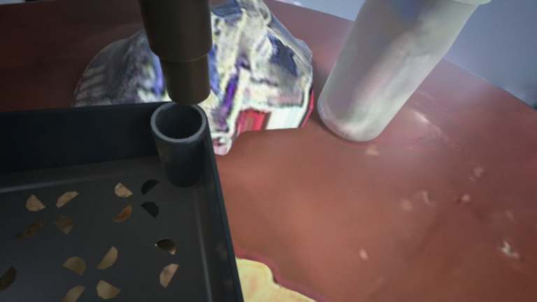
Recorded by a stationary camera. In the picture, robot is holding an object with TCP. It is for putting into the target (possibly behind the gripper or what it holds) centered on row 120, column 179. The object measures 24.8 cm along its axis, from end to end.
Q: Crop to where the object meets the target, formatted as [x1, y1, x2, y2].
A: [110, 0, 260, 150]
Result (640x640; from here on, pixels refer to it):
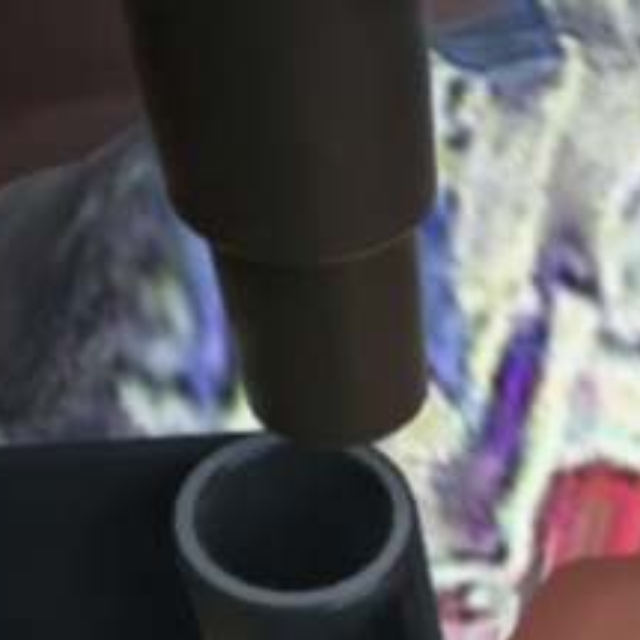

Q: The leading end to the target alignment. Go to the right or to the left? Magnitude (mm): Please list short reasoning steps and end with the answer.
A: Leading end at [339, 391], target at [295, 513]
Gap along the axis ≈ 5.7 mm
Pushed straight in, it lands at [342, 442]
Its miss has a component of 53.1 px to the right
Scale that way ≈ 13.3 px/mm
Offset = 53.1 / 13.3 = 4.0 mm
=> 4.0 mm left

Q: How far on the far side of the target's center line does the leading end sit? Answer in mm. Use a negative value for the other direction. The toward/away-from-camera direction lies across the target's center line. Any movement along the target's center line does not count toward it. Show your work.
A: Leading end at [339, 391], target at [295, 513]
Gap along the axis ≈ 5.7 mm
Pushed straight in, it lands at [342, 442]
Its miss has a component of 68.8 px further from the camera
Scale that way ≈ 9.81 px/mm
Offset = 68.8 / 9.81 = 7.0 mm
=> 7.0

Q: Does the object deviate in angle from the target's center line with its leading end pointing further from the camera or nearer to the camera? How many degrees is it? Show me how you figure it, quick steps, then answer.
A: If it were straight, the object would be seen about 44° from end-on
It's seen about 49° from end-on
Its back end leans 49 - 44 = 5° further from the camera, so its leading end points nearer to the camera
=> 5° nearer
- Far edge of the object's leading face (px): [333, 334]
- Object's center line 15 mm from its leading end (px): [311, 216]
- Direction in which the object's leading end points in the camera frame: [-0.10, 0.60, 0.79]
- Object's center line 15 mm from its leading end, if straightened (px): [329, 228]
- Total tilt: 6°
